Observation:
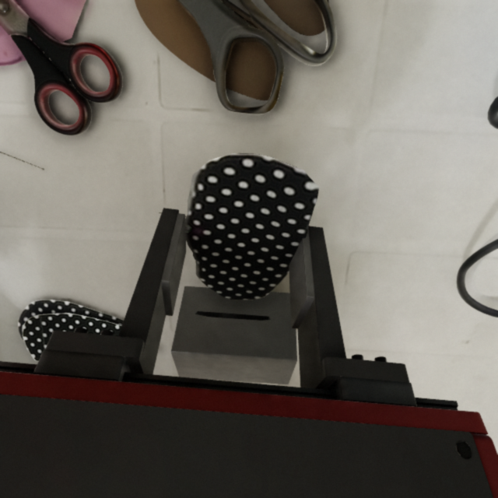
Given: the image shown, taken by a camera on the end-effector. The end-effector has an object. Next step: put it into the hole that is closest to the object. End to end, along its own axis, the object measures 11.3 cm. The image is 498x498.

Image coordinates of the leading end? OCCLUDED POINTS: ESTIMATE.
[235, 298]

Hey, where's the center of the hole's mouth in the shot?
[232, 316]

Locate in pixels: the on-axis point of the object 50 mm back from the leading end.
[242, 255]

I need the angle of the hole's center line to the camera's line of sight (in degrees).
29 degrees

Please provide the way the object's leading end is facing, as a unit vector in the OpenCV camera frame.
[-0.11, 0.55, 0.83]

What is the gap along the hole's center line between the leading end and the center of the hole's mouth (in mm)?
10.2 mm

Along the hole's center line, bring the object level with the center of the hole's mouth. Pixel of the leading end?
[235, 307]

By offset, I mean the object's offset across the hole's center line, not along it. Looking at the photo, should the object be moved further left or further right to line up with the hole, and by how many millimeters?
Further left, 1.3 mm

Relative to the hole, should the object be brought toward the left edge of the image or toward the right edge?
It should be brought toward the left edge.

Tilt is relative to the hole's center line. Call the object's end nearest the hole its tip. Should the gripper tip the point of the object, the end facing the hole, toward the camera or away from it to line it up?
Toward the camera

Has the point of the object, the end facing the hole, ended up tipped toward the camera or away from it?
Away from it

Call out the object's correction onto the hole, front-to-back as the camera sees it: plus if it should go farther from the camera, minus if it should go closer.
-6.2 mm

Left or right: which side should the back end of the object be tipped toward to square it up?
Left

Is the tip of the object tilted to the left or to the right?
The tip is tilted to the left.

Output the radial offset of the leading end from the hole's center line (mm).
6.3 mm
